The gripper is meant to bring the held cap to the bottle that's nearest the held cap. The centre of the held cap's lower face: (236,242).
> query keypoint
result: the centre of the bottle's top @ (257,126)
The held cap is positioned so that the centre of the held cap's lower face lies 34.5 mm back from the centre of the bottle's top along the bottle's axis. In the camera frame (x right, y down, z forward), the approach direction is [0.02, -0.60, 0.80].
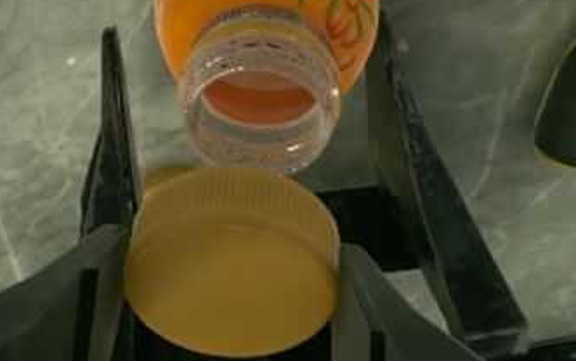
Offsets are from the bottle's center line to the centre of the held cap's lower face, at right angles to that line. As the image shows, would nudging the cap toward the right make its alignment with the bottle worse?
No

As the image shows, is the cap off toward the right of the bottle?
No

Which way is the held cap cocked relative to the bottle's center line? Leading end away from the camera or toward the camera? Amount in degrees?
Away, 1 degree

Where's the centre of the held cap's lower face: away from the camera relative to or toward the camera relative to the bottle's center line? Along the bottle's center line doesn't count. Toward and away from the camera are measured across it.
Away
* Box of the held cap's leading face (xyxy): [133, 165, 339, 308]
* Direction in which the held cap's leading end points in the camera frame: [0.04, -0.59, 0.81]
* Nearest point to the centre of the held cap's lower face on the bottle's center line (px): (248,237)
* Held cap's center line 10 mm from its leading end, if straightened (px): (232,283)
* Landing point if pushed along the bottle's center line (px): (247,131)
